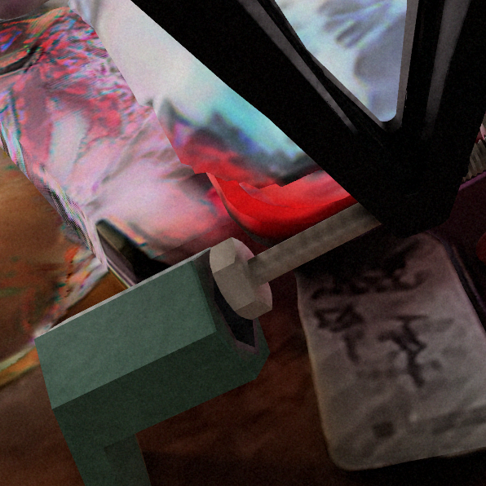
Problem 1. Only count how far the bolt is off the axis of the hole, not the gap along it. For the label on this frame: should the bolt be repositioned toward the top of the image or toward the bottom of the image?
Bottom
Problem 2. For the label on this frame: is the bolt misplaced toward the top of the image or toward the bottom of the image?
Top
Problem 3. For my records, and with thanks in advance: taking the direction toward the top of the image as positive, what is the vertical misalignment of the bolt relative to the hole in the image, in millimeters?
+5.0 mm
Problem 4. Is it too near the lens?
Yes
